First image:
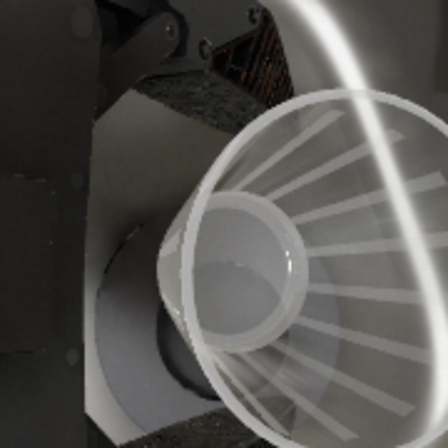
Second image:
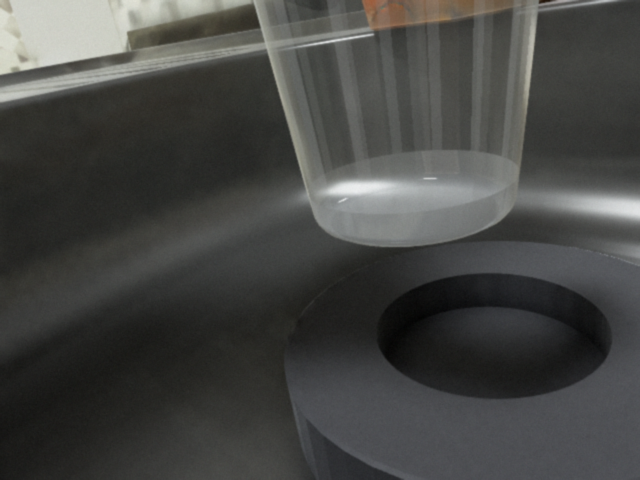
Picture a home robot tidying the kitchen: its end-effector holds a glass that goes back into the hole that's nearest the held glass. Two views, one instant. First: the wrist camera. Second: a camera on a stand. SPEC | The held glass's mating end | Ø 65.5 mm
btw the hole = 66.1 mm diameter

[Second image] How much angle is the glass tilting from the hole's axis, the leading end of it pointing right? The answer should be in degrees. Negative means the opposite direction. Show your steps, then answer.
Leading end at [412, 211]
50 mm back along its center line: [398, 49]
If it were straight, that would be at [396, 49]
The difference has a component of 2.1 px right
At about 3.53 px/mm, that's 2.1 / 3.53 = 0.6 mm
Its rear end leans asin(0.6 / 50) = 1° that way, so its leading end points left
So: -1
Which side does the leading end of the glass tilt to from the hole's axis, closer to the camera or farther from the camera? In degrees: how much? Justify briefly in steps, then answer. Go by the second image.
If it were straight, the glass would be seen about 69° from end-on
It's seen about 70° from end-on
Its rear end leans 70 - 69 = 1° farther from the camera, so its leading end points closer to the camera
So: 1° closer
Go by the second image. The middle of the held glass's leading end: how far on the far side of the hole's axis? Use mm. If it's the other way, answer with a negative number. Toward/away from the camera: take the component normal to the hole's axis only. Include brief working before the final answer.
The second image: leading end at [412, 211], hole at [486, 324]
The first image: leading end at [228, 271], hole at [224, 332]
Let g be the gap along the axis, d the offset away from the second image's camera, and s the offset to the right in the second image
s ≈ -19.7 mm
In the second image it looks 35.9 mm out along the axis: 0.84 g + 0.54 d + 0.04 s = 35.9
In the first image it looks -24.0 mm across the axis (down is positive): -0.99 d + 0.15 s = -24.0
Solving: g = 30.0 mm, d = 21.3 mm
So: 21.3
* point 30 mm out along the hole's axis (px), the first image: [240, 339]
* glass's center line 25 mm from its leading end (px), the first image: [245, 272]
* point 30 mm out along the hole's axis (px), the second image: [481, 232]
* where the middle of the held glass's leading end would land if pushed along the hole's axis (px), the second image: [420, 292]
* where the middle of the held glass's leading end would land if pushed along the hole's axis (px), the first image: [213, 270]
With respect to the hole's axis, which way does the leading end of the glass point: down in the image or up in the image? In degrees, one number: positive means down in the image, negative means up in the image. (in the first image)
0
